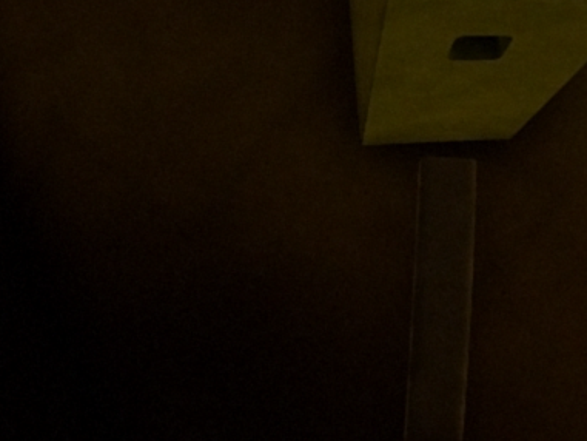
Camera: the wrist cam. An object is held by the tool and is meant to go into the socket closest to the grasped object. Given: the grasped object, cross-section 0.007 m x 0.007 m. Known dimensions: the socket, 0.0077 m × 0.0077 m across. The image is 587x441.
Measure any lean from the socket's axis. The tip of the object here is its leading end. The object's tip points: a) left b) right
b

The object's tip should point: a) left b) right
a

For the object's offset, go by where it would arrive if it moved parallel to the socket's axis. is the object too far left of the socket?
yes

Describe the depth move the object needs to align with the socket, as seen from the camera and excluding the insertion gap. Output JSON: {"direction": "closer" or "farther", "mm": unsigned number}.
{"direction": "closer", "mm": 2.1}

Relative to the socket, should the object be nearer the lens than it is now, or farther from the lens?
Nearer

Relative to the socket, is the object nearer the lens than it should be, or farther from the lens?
Farther
